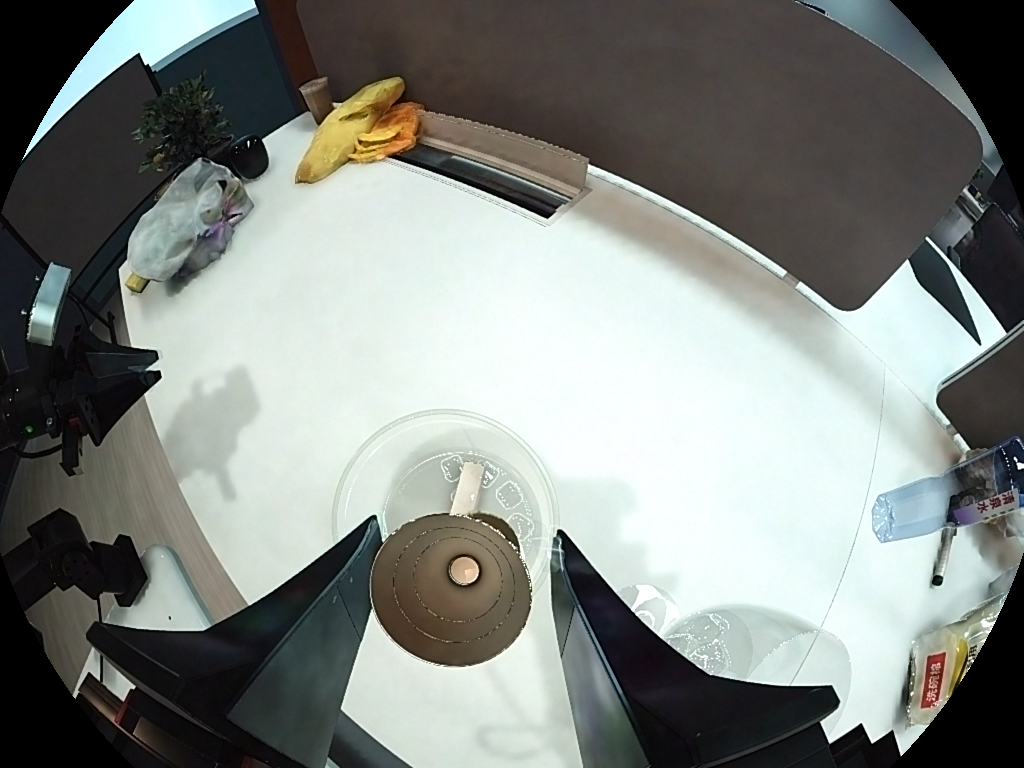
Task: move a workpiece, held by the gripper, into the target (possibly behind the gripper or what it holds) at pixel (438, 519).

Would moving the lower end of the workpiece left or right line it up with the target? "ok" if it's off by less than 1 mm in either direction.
Left
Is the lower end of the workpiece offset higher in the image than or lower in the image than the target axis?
Lower
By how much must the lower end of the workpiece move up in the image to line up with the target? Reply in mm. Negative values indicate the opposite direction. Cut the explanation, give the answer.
20.5
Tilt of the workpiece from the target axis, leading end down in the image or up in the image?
Up
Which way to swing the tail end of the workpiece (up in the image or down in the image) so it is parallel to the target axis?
Up
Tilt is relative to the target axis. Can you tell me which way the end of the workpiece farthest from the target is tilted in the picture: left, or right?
Right
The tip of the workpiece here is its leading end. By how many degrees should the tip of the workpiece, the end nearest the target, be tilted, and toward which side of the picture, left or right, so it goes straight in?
4° to the right
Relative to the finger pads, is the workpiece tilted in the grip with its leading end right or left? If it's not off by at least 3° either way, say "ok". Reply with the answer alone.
ok
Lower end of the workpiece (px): x=475, y=553
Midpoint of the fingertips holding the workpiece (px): x=454, y=539
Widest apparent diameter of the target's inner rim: 218 px
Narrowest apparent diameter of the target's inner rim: 215 px
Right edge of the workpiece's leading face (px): x=520, y=553
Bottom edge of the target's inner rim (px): x=435, y=630
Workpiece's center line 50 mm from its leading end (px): x=469, y=562
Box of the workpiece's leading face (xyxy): [431, 510, 520, 595]
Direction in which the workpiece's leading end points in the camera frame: [-0.04, 0.36, 0.93]
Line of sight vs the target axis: 14°
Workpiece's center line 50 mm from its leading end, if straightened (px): x=462, y=554
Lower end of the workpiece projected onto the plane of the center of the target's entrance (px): x=478, y=553
